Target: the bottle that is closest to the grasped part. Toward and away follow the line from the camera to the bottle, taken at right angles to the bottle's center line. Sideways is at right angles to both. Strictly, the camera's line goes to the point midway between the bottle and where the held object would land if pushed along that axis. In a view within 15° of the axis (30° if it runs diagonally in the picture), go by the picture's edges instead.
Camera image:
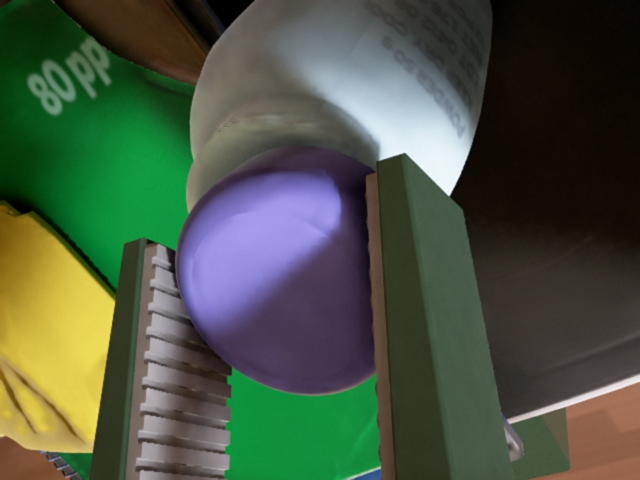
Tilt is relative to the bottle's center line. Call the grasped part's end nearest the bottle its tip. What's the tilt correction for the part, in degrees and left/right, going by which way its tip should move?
9° left
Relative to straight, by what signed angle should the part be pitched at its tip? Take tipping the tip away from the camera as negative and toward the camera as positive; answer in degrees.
+3°
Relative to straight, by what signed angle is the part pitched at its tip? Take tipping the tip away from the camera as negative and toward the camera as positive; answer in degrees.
-3°
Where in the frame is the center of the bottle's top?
(278, 213)
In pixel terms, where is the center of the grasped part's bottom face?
(314, 255)
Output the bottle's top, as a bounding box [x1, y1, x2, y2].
[186, 120, 376, 294]
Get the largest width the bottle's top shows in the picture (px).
198 px
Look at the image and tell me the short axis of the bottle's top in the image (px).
163 px
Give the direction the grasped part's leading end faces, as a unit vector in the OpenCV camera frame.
[0.34, -0.40, 0.85]
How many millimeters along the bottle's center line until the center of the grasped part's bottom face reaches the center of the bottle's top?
7.3 mm
